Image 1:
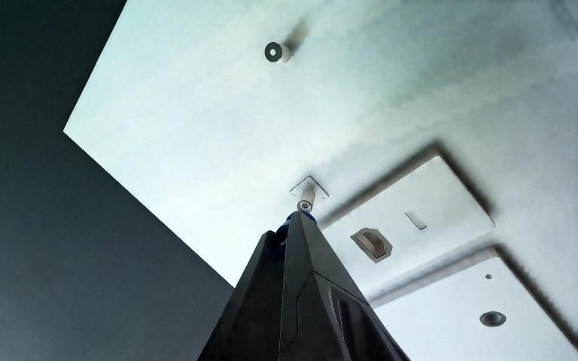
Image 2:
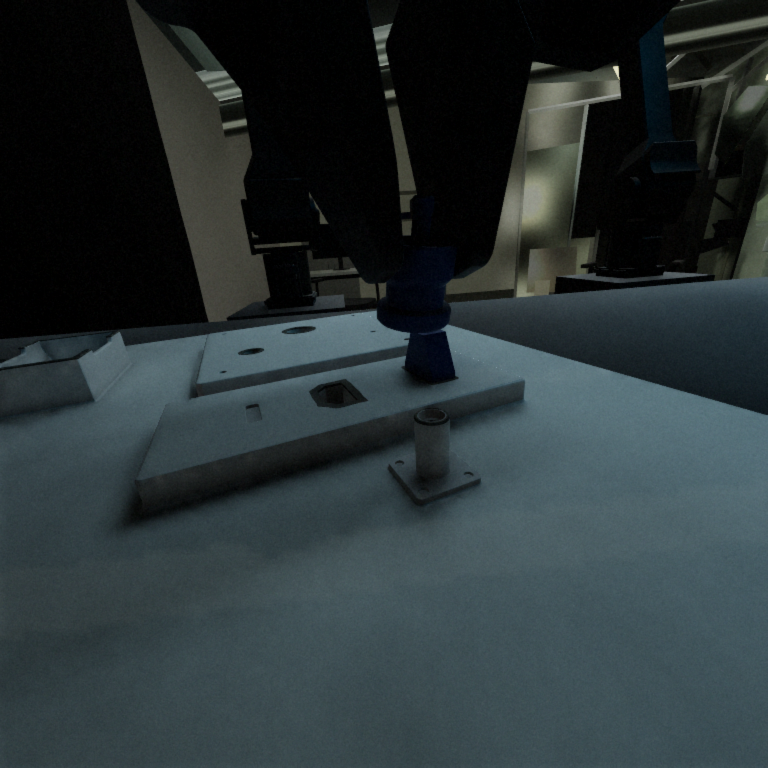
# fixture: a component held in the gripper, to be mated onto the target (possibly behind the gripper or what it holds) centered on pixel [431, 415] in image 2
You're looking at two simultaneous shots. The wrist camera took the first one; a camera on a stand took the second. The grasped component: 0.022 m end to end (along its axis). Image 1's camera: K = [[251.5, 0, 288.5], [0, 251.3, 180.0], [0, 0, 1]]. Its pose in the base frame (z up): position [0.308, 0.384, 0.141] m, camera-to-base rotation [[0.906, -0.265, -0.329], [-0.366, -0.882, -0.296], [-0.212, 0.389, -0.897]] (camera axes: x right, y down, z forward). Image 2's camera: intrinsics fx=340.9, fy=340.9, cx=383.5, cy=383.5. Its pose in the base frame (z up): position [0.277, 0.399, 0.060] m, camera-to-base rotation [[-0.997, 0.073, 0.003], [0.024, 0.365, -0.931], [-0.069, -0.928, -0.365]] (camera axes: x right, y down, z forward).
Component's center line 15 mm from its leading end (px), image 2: (419, 239)
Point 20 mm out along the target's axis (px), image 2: (430, 330)
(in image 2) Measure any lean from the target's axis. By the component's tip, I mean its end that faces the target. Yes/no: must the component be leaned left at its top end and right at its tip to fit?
yes
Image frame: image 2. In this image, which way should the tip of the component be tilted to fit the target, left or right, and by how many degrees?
Right, 7.0 degrees
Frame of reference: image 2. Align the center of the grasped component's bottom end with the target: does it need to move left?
No
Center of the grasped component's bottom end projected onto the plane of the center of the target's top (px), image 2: (416, 422)
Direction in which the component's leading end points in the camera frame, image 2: [-0.04, 0.85, 0.52]
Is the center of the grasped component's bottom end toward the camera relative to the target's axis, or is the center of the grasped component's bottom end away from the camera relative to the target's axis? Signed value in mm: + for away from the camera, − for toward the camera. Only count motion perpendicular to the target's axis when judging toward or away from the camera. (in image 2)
-3.4
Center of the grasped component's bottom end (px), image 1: (302, 225)
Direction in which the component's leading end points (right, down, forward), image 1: [0.36, -0.25, 0.90]
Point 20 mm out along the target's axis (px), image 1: (297, 228)
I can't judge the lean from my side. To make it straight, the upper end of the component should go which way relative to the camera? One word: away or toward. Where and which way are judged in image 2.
away
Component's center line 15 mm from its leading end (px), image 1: (290, 240)
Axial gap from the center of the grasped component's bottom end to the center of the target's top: 23.2 mm
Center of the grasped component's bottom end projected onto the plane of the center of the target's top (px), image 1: (309, 201)
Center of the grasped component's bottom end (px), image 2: (412, 319)
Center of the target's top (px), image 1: (304, 207)
